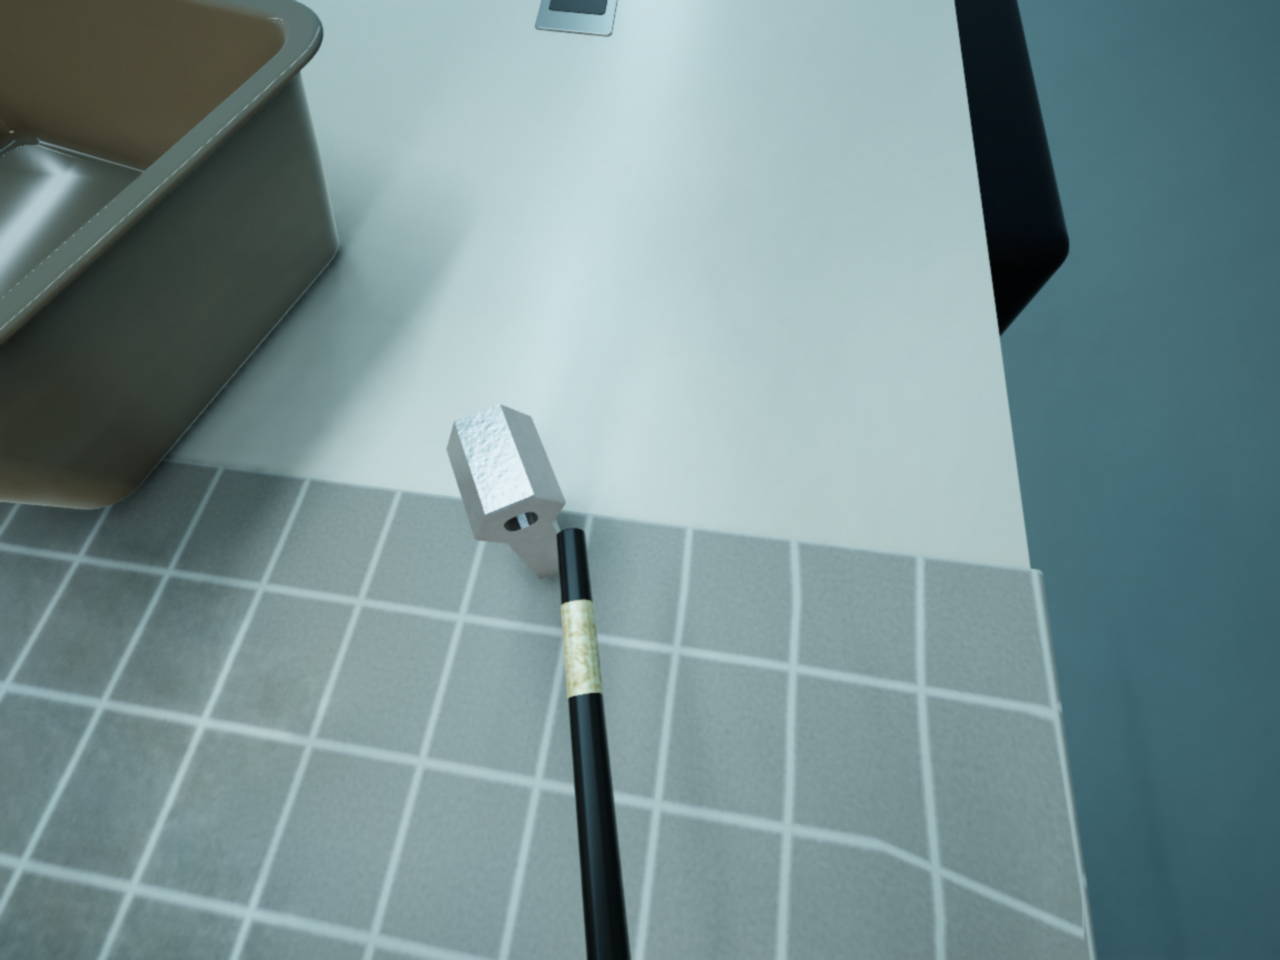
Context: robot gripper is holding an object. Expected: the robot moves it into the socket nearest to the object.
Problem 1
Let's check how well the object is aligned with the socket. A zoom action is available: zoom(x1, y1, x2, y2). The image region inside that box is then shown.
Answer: zoom(410, 370, 690, 650)
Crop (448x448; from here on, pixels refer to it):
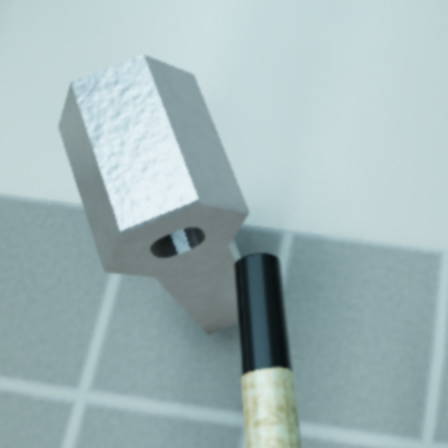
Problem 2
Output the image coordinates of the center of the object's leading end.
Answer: (257, 261)
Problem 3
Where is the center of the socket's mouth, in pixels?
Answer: (178, 243)
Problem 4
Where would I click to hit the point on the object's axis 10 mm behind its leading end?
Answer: (262, 320)
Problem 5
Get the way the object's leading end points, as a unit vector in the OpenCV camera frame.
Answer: [-0.15, -0.84, 0.52]
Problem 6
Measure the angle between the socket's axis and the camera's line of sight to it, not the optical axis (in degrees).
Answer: 66
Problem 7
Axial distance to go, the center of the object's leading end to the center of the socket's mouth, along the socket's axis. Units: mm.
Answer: 14.6 mm
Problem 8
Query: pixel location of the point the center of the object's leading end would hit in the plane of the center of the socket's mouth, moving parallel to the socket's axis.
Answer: (226, 184)
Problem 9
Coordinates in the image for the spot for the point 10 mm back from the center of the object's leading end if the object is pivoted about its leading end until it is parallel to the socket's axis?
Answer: (280, 318)
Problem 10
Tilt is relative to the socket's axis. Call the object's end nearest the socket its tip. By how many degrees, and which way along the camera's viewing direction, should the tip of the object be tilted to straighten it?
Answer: 6° toward the camera
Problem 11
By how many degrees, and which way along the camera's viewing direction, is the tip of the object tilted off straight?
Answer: 6° away from the camera
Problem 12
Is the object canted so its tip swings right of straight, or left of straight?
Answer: Right
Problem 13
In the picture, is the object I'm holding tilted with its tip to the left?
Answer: No
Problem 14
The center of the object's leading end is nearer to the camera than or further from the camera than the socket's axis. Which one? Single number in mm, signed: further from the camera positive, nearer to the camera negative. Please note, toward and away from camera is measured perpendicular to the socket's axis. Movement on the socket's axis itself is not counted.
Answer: -15.3
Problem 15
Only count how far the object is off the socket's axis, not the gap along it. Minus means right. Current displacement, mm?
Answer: -11.1 mm
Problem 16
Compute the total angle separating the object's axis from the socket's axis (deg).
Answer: 16
